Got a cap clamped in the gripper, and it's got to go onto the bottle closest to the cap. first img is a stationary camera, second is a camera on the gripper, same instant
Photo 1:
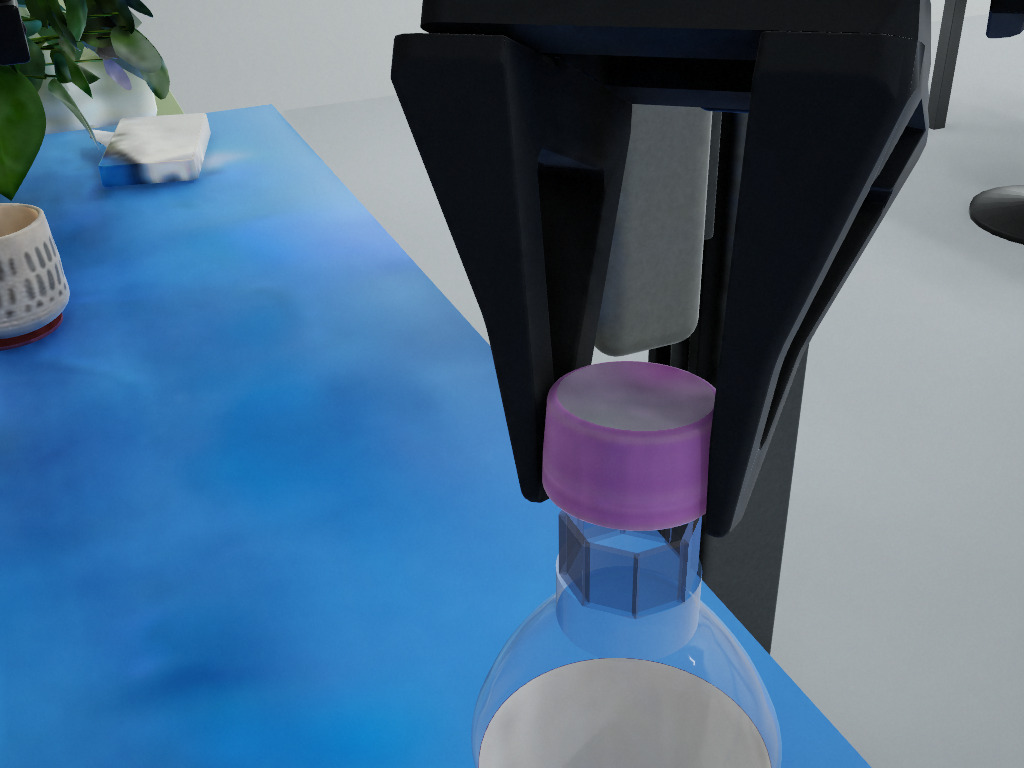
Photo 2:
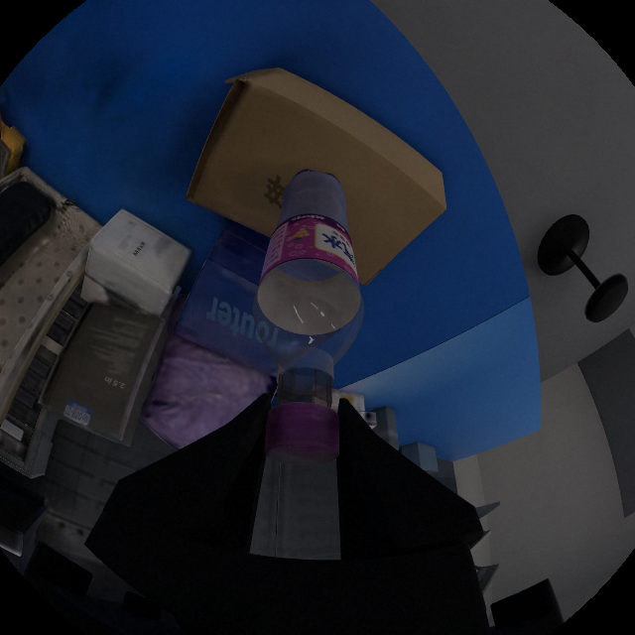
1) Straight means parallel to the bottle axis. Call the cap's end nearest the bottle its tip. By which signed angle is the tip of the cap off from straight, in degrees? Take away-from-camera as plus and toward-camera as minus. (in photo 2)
+5°
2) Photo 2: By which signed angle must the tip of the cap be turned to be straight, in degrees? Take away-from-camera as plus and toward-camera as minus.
-5°
